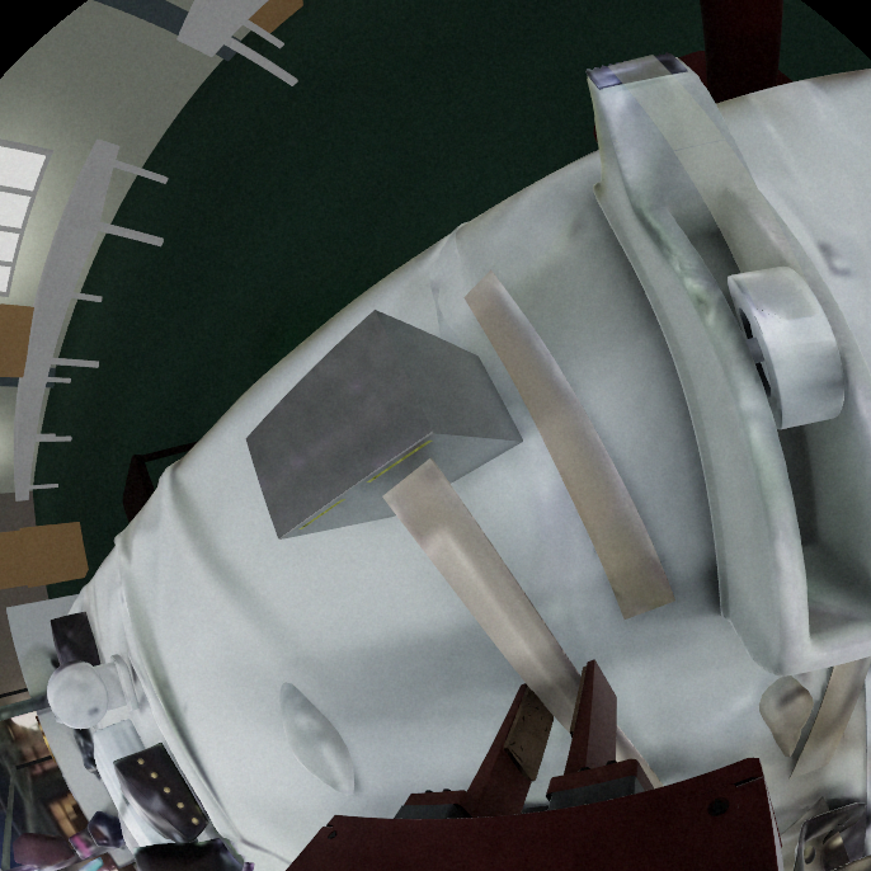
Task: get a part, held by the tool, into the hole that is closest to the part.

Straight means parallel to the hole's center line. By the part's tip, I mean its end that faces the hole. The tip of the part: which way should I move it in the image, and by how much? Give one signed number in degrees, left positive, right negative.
-12.5°

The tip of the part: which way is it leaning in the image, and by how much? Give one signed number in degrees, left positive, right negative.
12.5°

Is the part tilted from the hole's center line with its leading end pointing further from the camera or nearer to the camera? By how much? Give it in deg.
14.8° nearer

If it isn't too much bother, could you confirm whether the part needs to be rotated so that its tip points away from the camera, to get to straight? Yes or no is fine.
Yes

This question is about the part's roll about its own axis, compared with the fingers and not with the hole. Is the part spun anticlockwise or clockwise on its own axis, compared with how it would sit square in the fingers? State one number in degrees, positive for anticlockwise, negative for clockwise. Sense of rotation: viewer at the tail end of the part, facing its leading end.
-0.2

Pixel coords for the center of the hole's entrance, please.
[397, 462]

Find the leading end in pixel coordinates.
[404, 476]

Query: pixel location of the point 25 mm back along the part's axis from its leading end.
[446, 532]

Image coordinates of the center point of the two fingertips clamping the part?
[568, 693]

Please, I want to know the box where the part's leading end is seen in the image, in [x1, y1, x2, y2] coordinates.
[380, 457, 431, 493]

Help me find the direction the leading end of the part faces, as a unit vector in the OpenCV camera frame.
[-0.59, -0.80, -0.10]

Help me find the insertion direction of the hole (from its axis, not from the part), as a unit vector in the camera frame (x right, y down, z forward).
[-0.41, -0.89, 0.17]

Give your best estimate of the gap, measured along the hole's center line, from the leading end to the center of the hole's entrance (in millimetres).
5.6

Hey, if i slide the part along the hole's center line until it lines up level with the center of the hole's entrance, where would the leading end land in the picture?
[398, 462]
